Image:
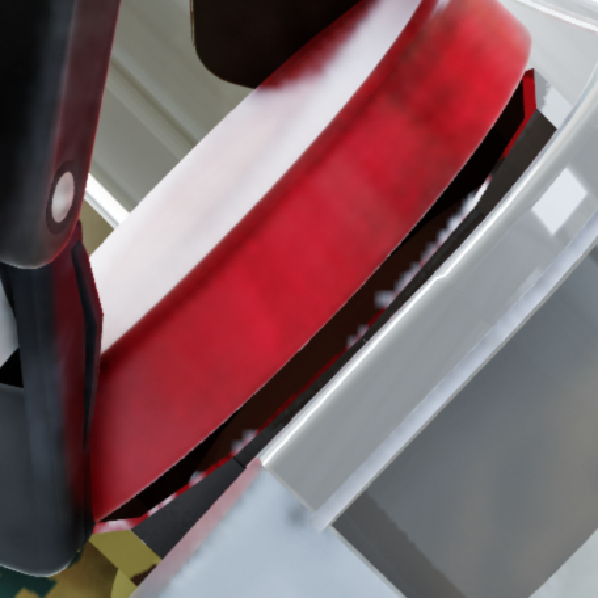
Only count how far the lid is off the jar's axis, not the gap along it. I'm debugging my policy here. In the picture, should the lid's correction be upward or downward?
Upward

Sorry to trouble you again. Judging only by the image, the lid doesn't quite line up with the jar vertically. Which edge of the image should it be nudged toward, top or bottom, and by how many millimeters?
Top, 0.9 mm

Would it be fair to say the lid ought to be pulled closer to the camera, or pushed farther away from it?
pulled
